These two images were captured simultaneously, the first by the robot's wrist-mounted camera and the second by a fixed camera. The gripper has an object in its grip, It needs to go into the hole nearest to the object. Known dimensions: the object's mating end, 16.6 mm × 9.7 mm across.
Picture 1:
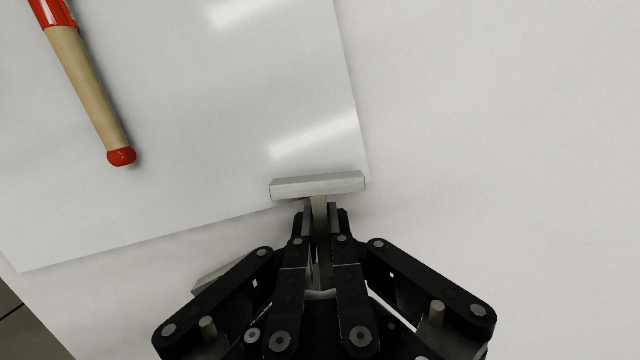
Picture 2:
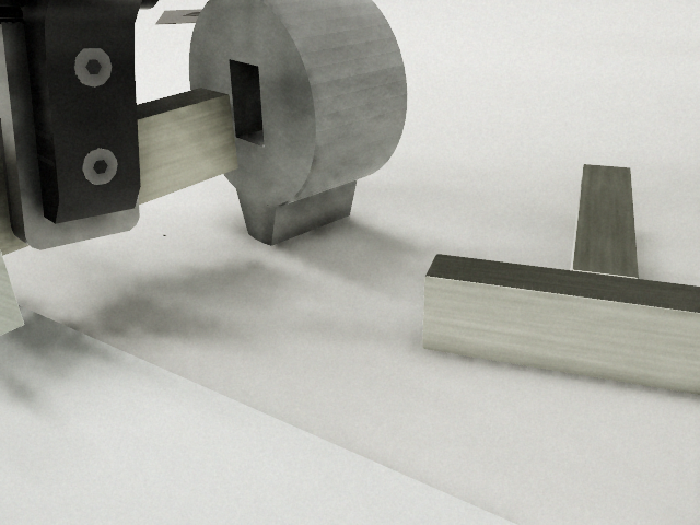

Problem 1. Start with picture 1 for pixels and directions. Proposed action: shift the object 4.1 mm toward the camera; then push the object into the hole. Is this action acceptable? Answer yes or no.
No. Swing the object's tail end 4 degrees right and 2 degrees toward the camera, pivoting on its leading end. Then make that move, and slide it straight in.

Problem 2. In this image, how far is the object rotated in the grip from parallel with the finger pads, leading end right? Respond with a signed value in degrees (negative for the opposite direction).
1
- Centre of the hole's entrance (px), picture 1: (327, 282)
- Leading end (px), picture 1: (326, 269)
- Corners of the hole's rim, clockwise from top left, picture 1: (319, 274), (334, 273), (335, 290), (319, 291)
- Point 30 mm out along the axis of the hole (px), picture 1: (325, 245)
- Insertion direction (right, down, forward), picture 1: [0.04, 0.95, 0.32]
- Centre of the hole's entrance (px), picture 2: (246, 103)
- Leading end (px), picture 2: (220, 127)
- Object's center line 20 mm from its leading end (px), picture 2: (141, 152)
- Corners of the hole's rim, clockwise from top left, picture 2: (228, 59), (258, 66), (264, 147), (235, 137)
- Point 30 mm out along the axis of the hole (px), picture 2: (122, 131)
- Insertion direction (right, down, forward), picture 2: [0.73, -0.32, 0.61]
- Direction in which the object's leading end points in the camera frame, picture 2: [0.68, -0.38, 0.63]
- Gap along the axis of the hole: 7.3 mm
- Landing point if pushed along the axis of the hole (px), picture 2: (247, 121)
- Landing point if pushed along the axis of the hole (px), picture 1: (327, 278)

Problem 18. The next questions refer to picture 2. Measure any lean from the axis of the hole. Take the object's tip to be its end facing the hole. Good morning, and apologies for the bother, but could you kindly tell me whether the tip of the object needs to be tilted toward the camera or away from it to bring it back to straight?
Toward

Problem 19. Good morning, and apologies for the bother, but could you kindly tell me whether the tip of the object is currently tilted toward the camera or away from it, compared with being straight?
Away
